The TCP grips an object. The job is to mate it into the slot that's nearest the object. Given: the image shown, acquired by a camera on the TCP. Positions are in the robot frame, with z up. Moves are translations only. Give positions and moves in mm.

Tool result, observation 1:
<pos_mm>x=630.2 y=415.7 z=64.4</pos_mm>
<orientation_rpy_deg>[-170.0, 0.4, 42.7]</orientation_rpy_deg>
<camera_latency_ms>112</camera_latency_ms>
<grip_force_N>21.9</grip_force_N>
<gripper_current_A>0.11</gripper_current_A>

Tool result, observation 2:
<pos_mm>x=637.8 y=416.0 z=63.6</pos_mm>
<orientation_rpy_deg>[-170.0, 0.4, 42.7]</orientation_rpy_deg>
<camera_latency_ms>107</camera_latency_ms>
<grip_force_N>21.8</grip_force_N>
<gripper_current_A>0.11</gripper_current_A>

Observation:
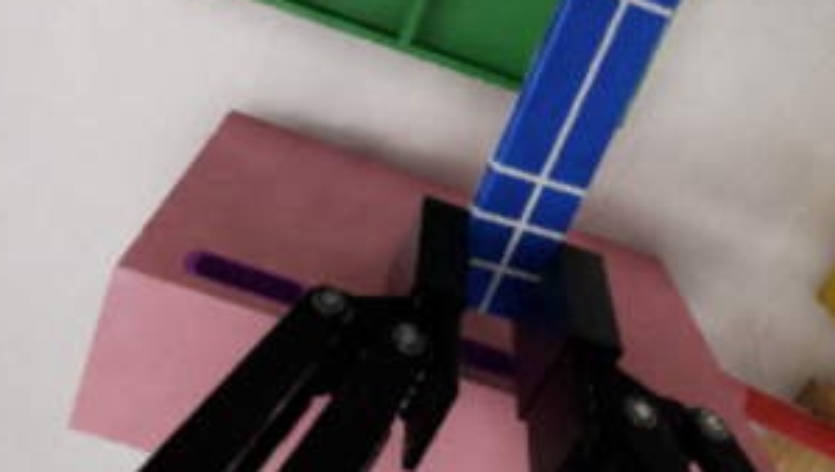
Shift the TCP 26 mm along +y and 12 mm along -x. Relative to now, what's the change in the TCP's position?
x=-12.0 y=26.0 z=0.0
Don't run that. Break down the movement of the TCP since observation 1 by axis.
x=7.6 y=0.3 z=-0.8
